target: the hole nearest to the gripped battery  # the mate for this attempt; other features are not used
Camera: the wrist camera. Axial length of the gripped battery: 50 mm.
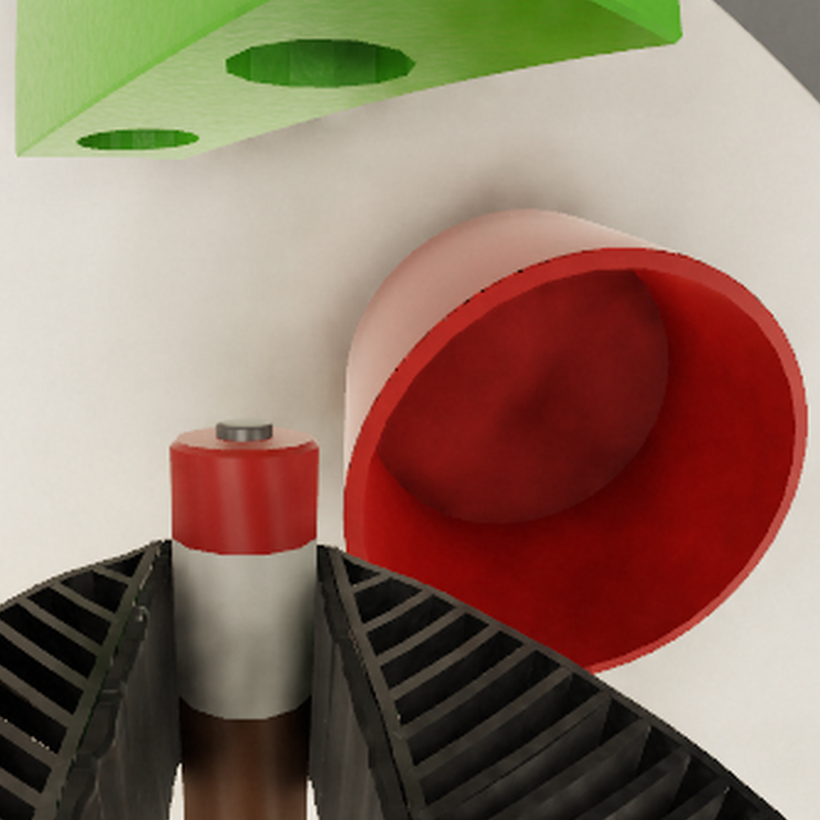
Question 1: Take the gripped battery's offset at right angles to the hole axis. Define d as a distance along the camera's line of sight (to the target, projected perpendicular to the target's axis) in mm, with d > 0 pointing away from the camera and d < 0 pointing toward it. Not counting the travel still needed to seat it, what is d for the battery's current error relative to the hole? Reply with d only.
3
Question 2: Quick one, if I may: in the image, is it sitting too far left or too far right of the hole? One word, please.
left
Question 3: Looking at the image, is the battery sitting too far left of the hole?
Yes
